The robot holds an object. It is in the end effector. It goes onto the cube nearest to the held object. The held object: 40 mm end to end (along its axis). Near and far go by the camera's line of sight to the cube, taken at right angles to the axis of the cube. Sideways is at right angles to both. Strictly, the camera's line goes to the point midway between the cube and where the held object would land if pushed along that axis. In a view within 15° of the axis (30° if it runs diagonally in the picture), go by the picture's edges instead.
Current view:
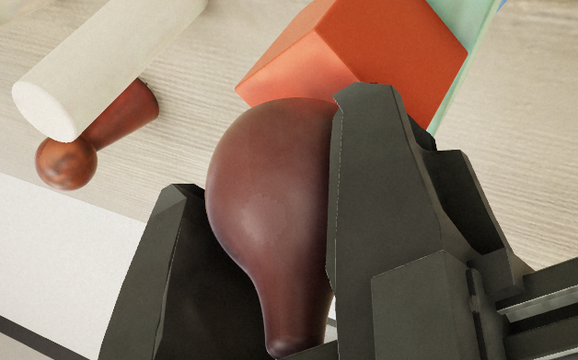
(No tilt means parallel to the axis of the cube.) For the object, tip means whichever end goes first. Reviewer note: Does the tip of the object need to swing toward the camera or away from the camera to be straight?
The tip needs to swing 11° toward the camera.
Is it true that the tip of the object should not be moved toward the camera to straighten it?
No
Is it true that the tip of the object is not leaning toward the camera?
Yes
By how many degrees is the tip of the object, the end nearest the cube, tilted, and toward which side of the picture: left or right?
25° to the left
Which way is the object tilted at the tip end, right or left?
Left
